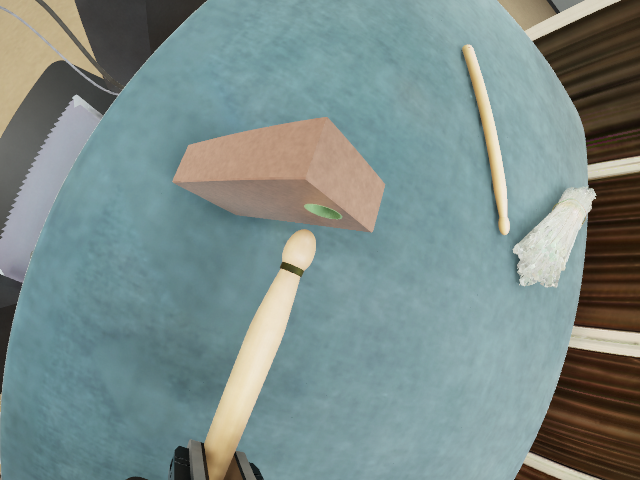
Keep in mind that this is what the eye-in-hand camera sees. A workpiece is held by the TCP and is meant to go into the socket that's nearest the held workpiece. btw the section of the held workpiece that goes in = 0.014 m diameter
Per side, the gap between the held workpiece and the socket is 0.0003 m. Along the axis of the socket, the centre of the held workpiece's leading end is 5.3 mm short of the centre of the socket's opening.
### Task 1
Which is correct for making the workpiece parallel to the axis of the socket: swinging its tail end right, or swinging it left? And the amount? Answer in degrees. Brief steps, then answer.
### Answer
Leading end at [308, 230]
50 mm back along its center line: [265, 332]
If it were straight, that would be at [275, 335]
The difference has a component of 10.0 px left
At about 2.25 px/mm, that's 10.0 / 2.25 = 4.4 mm
Its tail end leans asin(4.4 / 50) = 5° that way, so its leading end points right
Final answer: right, 5°
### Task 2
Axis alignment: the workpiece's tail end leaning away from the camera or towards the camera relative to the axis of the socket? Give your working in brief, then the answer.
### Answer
If it were straight, the workpiece would be seen about 79° from end-on
It's seen about 77° from end-on
Its tail end leans 79 - 77 = 2° towards the camera, so its leading end points away from the camera
Final answer: towards
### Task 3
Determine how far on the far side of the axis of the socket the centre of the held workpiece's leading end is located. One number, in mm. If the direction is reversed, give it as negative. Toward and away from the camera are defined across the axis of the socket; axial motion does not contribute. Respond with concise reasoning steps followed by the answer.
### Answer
Leading end at [308, 230], socket at [323, 211]
Gap along the axis ≈ 5.3 mm
Pushed straight in, it lands at [311, 219]
Its miss has a component of 11.0 px away from the camera
Scale that way ≈ 0.57 px/mm
Offset = 11.0 / 0.57 = 19.3 mm
Final answer: +19.3
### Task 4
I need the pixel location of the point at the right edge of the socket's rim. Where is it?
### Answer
[340, 217]
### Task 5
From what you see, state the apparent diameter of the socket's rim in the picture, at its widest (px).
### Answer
37 px
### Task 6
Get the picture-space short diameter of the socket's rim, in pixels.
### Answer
10 px
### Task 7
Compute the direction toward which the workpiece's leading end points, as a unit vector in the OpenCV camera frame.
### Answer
[0.37, -0.90, 0.21]
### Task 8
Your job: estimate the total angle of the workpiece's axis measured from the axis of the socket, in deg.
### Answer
5°
